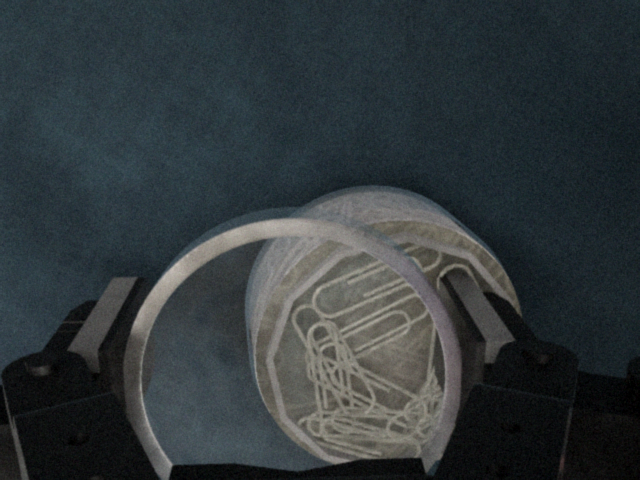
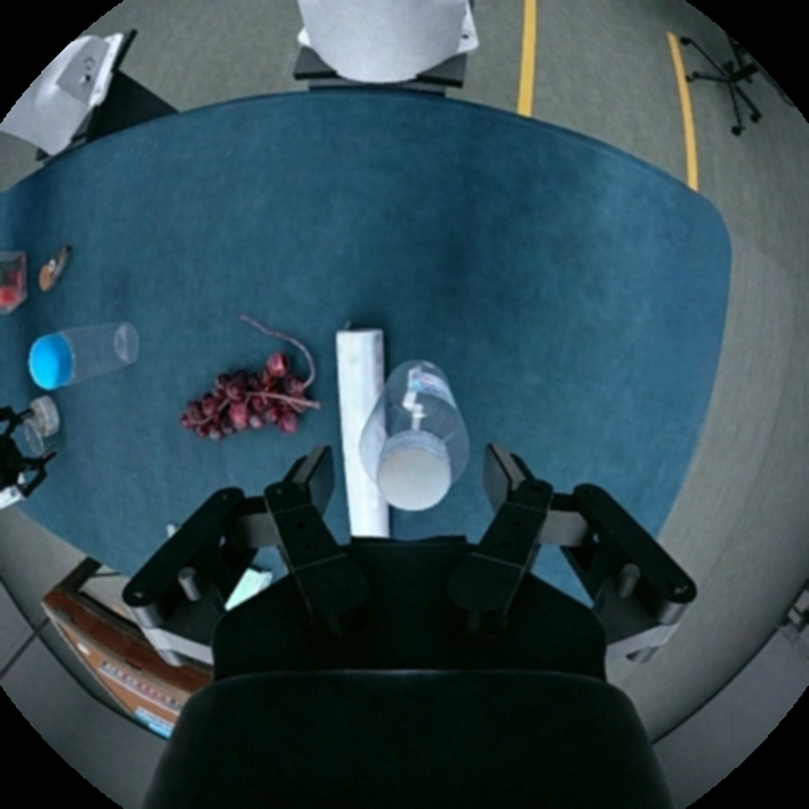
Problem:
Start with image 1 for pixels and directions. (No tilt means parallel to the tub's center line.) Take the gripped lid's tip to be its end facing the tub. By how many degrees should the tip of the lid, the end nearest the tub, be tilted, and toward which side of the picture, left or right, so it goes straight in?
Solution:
3° to the left

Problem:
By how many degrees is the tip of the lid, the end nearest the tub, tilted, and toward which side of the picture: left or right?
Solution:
3° to the right

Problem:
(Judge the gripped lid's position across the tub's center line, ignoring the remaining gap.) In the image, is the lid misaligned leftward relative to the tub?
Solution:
Yes

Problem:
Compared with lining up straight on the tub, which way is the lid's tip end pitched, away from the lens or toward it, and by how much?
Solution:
Away from the lens, 5°

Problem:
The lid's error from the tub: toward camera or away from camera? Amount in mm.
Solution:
Toward camera, 11.7 mm.

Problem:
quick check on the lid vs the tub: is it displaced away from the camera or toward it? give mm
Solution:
toward the camera, 11.7 mm
